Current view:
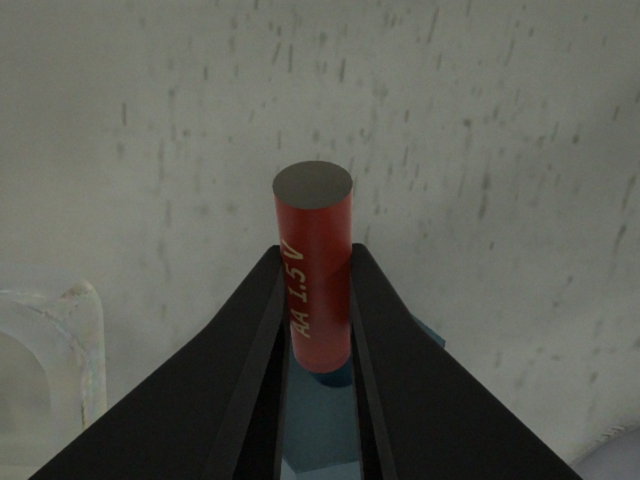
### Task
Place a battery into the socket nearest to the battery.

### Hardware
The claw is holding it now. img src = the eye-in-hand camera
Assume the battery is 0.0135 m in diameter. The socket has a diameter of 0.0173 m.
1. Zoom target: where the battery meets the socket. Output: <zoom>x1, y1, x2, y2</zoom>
<zoom>110, 100, 490, 480</zoom>
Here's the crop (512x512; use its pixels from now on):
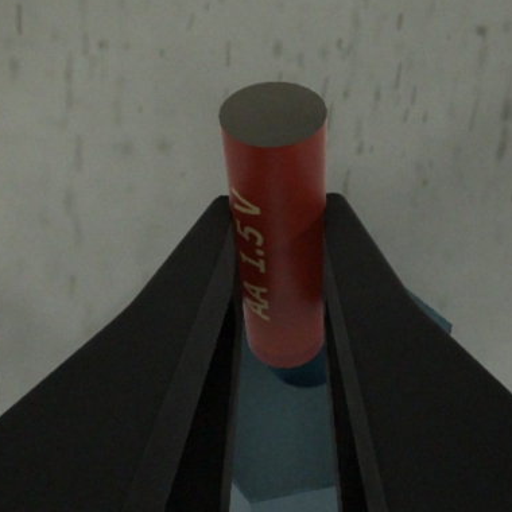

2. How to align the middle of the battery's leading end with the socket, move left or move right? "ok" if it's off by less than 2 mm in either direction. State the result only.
Right

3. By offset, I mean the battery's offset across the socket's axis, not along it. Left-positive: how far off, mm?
3.7 mm

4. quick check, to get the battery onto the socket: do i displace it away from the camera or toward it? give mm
away from the camera, 11.4 mm

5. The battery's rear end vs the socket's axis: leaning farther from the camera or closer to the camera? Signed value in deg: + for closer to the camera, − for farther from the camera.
-1
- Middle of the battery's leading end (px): (286, 337)
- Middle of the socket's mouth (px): (305, 350)
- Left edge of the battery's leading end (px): (247, 338)
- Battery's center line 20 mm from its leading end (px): (281, 264)
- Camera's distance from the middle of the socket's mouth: 14.5 cm
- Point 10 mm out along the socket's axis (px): (305, 323)
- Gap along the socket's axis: 22.8 mm
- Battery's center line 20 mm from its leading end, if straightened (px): (282, 266)
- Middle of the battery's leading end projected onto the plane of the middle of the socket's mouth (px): (289, 400)
